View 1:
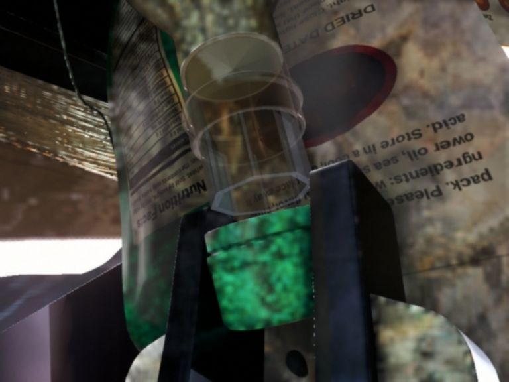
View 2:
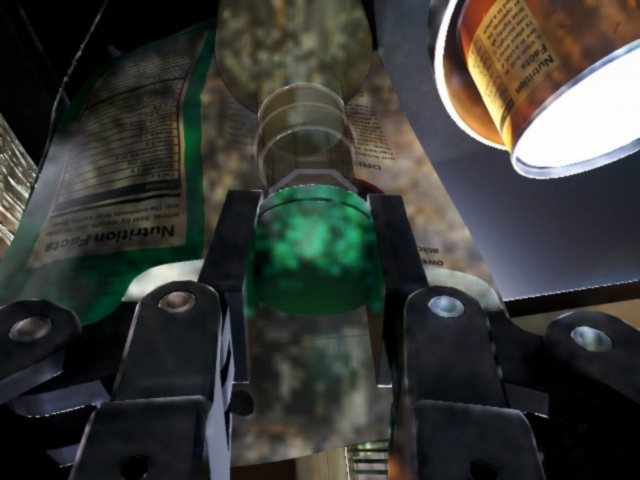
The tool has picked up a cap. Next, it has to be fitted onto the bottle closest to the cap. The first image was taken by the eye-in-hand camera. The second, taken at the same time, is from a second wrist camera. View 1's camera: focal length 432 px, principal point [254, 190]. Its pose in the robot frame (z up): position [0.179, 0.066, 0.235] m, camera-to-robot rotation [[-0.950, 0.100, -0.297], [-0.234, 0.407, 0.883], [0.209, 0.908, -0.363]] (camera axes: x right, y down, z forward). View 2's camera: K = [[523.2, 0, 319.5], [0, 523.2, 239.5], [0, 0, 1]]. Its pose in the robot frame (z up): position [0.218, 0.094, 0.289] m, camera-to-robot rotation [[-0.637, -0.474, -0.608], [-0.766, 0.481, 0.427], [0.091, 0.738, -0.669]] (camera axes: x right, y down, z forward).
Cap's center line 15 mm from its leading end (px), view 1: [288, 298]
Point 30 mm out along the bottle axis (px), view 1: [300, 357]
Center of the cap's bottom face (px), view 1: [268, 219]
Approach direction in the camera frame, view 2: [-0.09, -0.74, 0.67]
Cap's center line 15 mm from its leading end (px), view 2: [313, 282]
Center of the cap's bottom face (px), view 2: [314, 219]

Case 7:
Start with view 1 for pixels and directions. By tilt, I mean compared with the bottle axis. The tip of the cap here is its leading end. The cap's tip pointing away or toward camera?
toward

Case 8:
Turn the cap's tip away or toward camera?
away
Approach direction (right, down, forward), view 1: [-0.21, -0.91, 0.36]
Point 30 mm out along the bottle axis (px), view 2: [325, 316]

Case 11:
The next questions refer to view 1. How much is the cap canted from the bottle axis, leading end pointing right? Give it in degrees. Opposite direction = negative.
-1
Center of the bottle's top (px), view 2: [312, 203]
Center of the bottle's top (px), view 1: [262, 195]
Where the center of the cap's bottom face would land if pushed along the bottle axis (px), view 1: [263, 195]
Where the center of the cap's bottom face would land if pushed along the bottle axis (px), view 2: [312, 203]
